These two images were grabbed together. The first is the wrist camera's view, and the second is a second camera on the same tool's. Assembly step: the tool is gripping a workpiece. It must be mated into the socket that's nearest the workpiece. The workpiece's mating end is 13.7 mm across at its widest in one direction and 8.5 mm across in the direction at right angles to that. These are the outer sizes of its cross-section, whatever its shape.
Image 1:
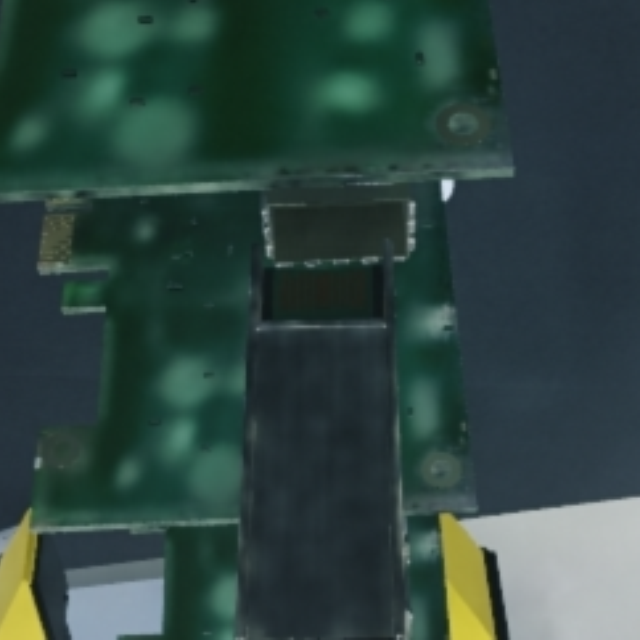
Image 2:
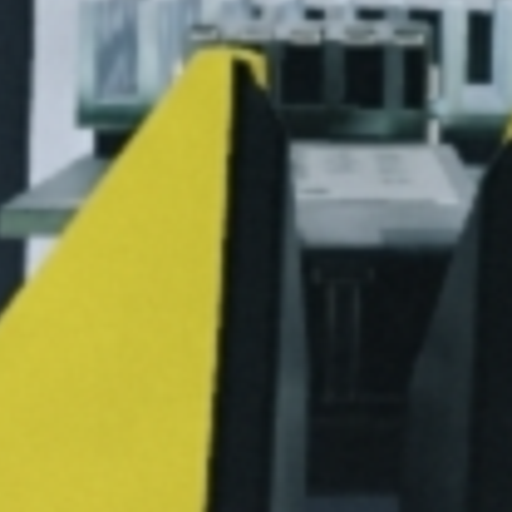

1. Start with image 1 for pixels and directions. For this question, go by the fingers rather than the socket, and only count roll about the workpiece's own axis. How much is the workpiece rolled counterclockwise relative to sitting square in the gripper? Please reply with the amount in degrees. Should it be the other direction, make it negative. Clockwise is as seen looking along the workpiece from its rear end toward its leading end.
4.7
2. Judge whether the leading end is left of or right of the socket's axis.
left
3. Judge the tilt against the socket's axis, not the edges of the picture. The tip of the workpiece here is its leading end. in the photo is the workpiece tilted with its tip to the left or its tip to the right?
right
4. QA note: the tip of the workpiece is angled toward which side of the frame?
Right
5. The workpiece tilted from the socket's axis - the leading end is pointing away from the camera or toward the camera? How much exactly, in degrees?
away, 0.8°
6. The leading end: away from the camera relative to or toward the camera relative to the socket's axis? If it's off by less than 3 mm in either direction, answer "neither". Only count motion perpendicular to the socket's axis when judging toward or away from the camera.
toward
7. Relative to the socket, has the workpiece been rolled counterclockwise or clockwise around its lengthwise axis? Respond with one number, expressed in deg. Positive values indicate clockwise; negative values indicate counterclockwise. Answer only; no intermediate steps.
-0.3
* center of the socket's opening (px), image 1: (339, 231)
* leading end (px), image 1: (323, 260)
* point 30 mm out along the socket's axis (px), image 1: (352, 499)
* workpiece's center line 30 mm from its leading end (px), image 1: (322, 547)
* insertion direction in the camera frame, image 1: [-0.03, -0.77, 0.64]
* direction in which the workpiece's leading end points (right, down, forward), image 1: [0.00, -0.76, 0.65]
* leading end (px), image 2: (329, 218)
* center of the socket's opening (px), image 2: (304, 128)
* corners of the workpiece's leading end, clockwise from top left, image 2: (207, 139), (453, 143), (450, 296), (204, 293)
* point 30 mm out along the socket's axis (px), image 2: (284, 160)
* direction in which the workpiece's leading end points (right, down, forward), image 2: [-0.03, 0.01, 1.00]
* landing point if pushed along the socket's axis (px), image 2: (332, 209)
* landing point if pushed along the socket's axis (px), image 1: (321, 205)
